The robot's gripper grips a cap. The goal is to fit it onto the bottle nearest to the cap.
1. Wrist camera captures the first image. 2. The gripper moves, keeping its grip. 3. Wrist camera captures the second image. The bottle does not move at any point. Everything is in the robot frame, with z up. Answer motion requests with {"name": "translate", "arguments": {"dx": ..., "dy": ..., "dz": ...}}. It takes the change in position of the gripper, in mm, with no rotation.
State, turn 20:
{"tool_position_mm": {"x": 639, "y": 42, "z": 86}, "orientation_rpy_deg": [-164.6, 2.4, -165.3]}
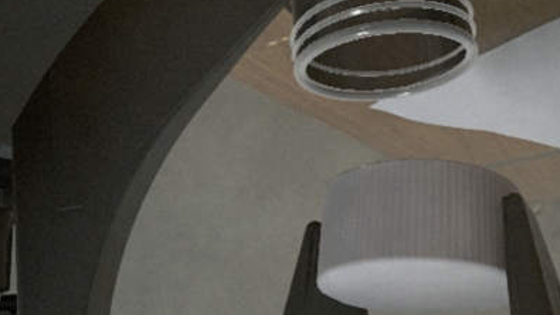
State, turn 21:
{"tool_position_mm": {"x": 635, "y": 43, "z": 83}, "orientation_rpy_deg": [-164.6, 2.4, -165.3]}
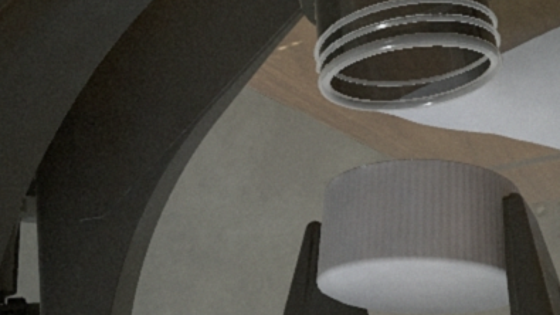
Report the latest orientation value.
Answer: [-164.6, 2.4, -165.3]
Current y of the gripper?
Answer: 43 mm
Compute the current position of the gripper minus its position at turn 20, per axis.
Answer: {"x": -4, "y": 1, "z": -3}
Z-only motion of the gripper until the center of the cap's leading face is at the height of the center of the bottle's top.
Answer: {"name": "translate", "arguments": {"dx": 0, "dy": 0, "dz": -18}}
